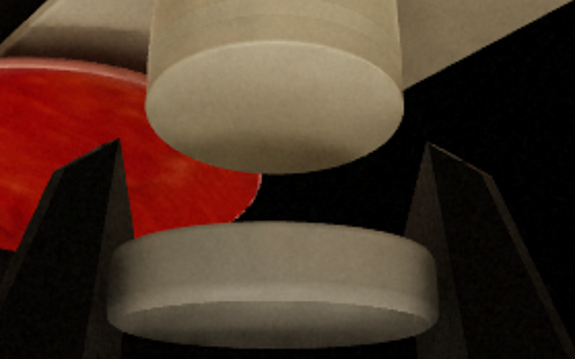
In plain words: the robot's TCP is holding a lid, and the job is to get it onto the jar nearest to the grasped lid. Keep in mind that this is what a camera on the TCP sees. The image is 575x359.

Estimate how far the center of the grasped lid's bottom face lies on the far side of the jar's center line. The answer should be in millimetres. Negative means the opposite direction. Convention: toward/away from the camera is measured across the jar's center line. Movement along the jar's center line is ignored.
3.1
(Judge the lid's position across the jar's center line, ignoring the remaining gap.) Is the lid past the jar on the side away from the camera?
Yes
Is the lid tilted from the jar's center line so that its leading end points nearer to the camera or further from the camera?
nearer
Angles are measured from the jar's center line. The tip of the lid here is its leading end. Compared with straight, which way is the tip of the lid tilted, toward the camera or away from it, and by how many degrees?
Toward the camera, 9°
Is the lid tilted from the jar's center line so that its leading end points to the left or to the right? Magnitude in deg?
0°
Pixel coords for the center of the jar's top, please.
(274, 117)
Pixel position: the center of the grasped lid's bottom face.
(272, 262)
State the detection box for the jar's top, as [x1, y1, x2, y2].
[146, 44, 404, 174]
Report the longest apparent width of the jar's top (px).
258 px
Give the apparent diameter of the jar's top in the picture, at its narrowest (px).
130 px
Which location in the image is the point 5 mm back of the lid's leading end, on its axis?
(272, 299)
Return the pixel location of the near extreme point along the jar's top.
(274, 42)
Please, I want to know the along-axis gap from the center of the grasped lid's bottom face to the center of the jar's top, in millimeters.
21.7 mm
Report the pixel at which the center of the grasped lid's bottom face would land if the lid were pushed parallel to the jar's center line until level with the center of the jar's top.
(273, 127)
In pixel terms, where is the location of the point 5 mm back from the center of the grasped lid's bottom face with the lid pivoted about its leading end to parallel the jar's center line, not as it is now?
(271, 298)
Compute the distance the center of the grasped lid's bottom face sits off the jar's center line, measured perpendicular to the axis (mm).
3.1 mm
